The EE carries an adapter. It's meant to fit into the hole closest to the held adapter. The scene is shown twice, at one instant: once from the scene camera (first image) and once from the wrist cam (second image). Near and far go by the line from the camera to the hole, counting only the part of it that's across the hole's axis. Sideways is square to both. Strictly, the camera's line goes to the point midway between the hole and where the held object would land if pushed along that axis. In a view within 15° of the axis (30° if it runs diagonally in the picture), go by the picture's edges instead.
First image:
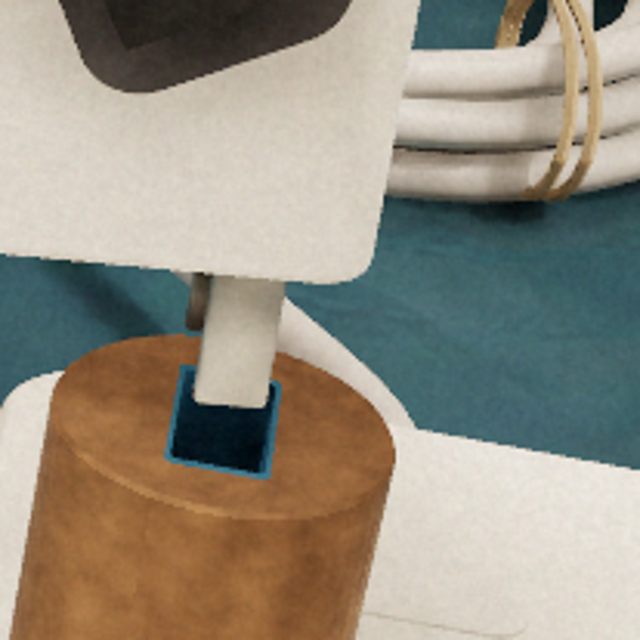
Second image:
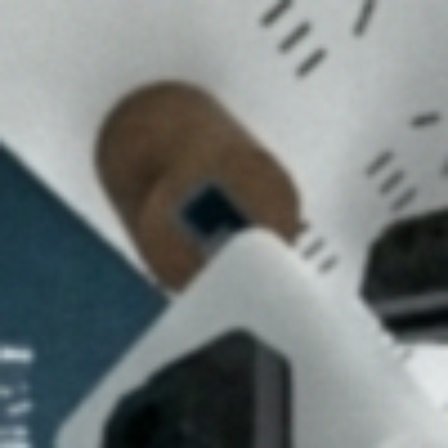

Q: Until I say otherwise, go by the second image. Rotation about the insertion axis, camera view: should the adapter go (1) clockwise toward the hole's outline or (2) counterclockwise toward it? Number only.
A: 1

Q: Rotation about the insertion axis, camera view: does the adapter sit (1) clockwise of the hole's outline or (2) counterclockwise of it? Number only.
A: 2

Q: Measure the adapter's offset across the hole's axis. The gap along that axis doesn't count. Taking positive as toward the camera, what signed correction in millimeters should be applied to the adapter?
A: +2 mm

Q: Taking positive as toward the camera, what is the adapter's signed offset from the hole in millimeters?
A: -2 mm

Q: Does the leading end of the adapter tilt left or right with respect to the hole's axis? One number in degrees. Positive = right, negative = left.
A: +2

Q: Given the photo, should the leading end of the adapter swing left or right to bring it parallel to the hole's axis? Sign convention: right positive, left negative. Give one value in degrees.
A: -2
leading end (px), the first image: (223, 367)
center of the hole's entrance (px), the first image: (224, 420)
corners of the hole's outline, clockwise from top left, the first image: (185, 368), (276, 385), (265, 474), (169, 457)
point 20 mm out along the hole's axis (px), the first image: (264, 221)
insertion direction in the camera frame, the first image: [-0.13, 0.85, 0.51]
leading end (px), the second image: (239, 258)
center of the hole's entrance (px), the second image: (223, 229)
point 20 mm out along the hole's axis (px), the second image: (263, 283)
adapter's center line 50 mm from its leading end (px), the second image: (358, 437)
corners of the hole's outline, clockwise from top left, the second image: (177, 216), (213, 183), (266, 243), (232, 273)
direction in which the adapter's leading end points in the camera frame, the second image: [-0.38, -0.60, 0.70]
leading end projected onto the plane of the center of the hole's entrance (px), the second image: (226, 241)
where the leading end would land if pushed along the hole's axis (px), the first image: (211, 431)

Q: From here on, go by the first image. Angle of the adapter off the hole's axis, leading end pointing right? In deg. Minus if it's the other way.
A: +2
